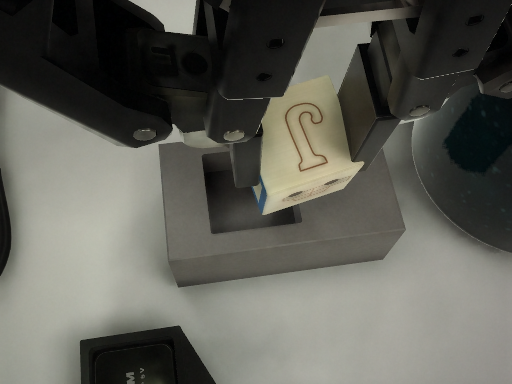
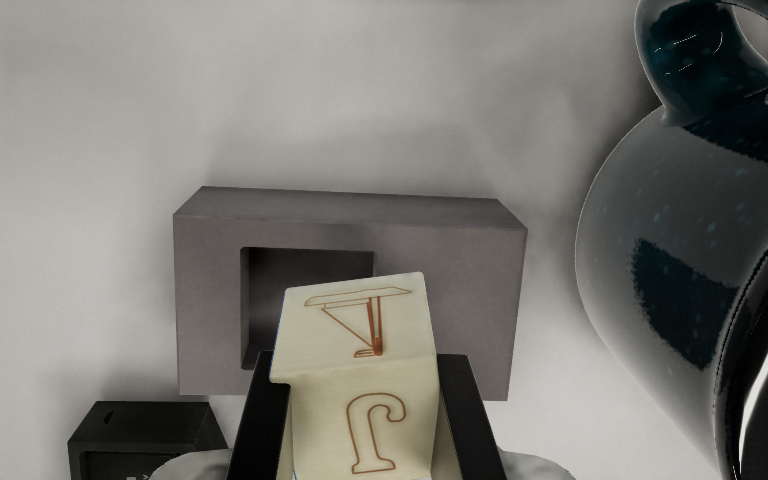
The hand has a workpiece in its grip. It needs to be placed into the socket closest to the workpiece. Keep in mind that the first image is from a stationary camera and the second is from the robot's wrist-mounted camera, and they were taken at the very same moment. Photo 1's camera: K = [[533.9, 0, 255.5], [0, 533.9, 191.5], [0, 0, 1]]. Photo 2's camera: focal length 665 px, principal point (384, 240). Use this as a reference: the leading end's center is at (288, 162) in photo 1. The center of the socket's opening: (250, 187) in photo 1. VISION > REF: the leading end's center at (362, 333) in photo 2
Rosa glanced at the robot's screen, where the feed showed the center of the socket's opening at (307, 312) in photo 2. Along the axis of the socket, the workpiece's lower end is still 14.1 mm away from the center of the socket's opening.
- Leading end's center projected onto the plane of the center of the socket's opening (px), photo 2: (361, 310)

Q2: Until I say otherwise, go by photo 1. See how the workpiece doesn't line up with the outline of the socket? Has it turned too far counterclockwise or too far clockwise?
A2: counterclockwise
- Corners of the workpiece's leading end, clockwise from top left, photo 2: (284, 286), (422, 269), (435, 377), (308, 392)

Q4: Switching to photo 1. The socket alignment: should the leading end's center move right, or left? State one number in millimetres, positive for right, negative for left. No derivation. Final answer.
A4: -12.2

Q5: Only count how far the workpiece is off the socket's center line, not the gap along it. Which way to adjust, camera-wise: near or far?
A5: Near.

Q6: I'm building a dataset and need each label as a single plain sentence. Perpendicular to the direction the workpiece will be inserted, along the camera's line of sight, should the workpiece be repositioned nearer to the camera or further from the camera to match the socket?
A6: It should be repositioned nearer to the camera.
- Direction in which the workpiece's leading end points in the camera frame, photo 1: [-0.04, 0.23, 0.97]

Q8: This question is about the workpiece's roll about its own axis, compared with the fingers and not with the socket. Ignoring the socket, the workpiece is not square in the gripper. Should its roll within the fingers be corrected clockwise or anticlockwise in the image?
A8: Clockwise

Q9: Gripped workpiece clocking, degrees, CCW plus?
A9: +10°

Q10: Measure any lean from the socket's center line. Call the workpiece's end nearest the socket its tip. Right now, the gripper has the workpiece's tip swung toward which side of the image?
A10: Left
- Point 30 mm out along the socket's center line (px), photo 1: (252, 145)
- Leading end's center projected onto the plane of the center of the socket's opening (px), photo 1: (285, 181)
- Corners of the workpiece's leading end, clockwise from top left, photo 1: (233, 136), (314, 111), (344, 188), (261, 216)
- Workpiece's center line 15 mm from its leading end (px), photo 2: (363, 377)

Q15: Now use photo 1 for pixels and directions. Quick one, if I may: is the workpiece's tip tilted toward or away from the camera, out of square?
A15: Away

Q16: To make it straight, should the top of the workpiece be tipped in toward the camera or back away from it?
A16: It should be tipped 12 degrees back away from the camera.
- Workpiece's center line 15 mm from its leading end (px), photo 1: (293, 148)
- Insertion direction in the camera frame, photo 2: [-0.06, -0.28, 0.96]

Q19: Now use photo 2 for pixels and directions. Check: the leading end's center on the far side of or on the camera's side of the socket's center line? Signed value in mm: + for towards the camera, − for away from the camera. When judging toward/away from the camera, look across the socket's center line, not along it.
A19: +0.8

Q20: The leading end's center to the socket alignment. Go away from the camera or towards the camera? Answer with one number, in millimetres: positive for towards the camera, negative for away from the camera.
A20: -0.8
